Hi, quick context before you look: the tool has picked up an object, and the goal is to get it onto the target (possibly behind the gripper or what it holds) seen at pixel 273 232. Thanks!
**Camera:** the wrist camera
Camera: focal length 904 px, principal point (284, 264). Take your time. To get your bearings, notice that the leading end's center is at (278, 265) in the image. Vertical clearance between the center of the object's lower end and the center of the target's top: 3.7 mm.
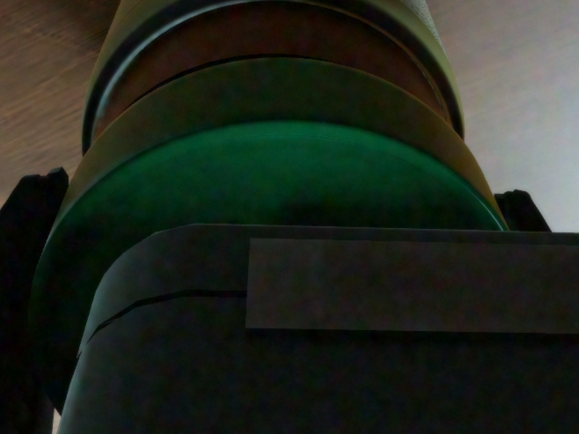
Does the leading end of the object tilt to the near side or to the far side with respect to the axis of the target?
far side

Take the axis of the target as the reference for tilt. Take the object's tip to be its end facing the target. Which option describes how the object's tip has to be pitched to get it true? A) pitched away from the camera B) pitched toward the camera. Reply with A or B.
B
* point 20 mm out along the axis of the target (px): (272, 320)

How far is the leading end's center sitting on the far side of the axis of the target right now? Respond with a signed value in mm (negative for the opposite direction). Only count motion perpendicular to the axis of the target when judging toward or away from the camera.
3.5

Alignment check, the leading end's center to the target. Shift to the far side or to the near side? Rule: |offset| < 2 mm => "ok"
near side

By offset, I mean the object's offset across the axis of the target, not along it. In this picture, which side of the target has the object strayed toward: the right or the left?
It has strayed toward the right.

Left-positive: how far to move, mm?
0.9 mm

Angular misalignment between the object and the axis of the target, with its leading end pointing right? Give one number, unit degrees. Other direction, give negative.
-1

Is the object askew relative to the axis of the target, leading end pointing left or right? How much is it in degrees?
left, 1°
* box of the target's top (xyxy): [76, 53, 467, 370]
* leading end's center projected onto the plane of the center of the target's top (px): (278, 250)
